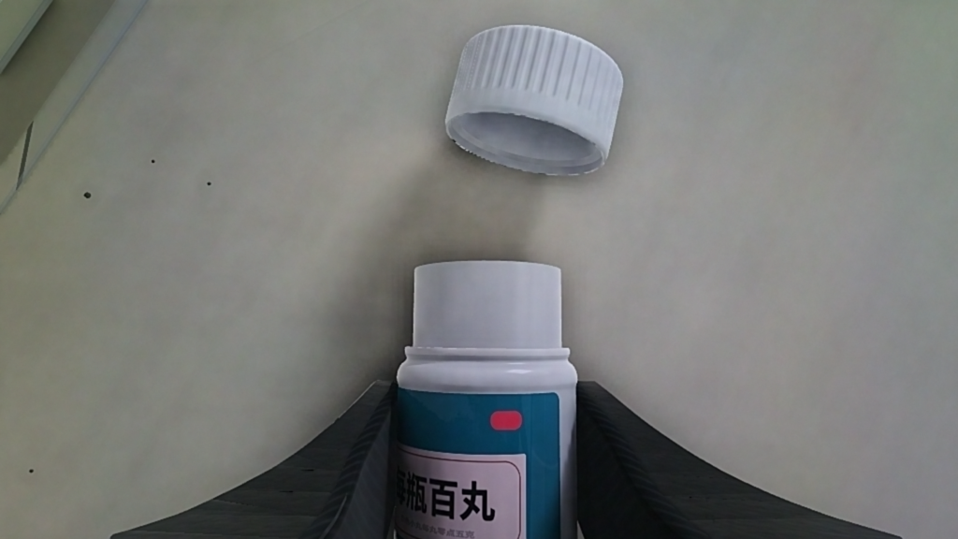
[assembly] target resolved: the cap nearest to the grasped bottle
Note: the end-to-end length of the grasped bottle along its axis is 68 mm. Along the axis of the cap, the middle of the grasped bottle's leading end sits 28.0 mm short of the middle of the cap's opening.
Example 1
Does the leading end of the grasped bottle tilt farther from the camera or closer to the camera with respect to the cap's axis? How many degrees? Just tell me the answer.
1 degree farther
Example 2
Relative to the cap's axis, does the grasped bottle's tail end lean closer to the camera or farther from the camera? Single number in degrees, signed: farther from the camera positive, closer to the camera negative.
-1
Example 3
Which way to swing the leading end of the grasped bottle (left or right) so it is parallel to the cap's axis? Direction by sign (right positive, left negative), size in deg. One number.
13
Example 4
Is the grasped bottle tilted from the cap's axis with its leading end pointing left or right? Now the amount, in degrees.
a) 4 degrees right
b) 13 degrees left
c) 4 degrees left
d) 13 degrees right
b
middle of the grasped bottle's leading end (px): (487,270)
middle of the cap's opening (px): (524,146)
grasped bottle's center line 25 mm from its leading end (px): (486,392)
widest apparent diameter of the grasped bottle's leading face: 146 px
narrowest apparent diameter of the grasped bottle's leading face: 18 px
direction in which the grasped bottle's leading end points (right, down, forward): [0.01, -0.99, 0.13]
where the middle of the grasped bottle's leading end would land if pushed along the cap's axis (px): (517,145)
